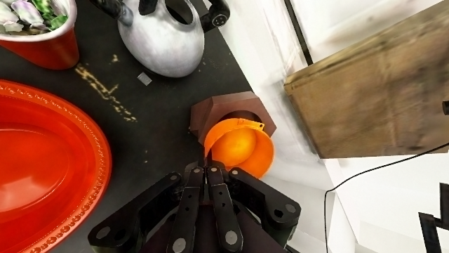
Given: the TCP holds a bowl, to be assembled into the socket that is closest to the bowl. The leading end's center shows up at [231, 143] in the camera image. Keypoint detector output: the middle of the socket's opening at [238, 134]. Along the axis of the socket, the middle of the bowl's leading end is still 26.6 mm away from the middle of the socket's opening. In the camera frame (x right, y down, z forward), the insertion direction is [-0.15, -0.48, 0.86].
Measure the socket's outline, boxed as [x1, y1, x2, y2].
[212, 110, 263, 154]
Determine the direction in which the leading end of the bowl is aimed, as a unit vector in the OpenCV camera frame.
[-0.21, -0.35, 0.91]
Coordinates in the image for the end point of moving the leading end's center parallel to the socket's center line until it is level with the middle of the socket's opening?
[228, 133]
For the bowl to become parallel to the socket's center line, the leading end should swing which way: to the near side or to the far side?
Near side
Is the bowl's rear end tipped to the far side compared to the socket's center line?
No
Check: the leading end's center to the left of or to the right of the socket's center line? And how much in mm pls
Left, 16 mm
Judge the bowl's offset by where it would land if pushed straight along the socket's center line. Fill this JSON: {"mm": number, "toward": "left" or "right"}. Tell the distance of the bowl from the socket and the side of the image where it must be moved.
{"mm": 16, "toward": "right"}
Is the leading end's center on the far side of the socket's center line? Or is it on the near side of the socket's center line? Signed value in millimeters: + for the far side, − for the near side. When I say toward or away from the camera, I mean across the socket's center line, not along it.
-9
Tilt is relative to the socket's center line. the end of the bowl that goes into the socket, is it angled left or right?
left
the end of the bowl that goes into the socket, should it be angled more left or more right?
right
